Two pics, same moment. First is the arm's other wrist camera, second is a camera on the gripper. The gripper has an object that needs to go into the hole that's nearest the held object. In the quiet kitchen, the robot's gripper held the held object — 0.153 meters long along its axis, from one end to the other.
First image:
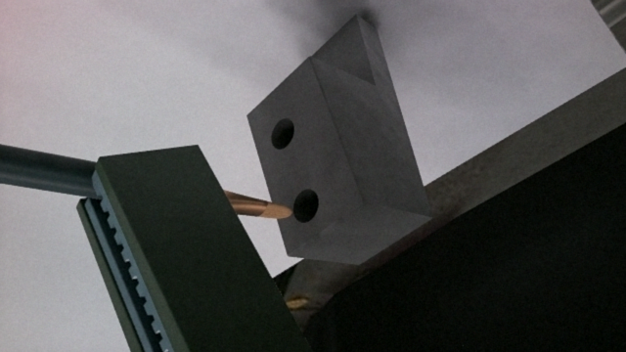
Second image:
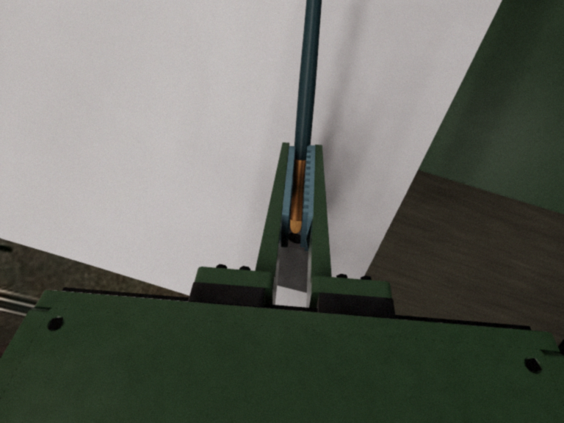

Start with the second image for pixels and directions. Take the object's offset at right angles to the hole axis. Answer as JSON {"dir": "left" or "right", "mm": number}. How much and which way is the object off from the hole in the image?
{"dir": "left", "mm": 1}
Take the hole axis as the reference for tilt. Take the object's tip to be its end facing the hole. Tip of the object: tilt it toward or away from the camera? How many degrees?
Away, 7°
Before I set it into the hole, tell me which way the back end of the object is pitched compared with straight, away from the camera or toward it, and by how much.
Away from the camera by 7°
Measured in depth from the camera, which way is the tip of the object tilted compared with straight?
Toward the camera
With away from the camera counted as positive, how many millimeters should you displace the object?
3 mm
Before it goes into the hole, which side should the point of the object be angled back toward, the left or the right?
It should be angled back toward the left.
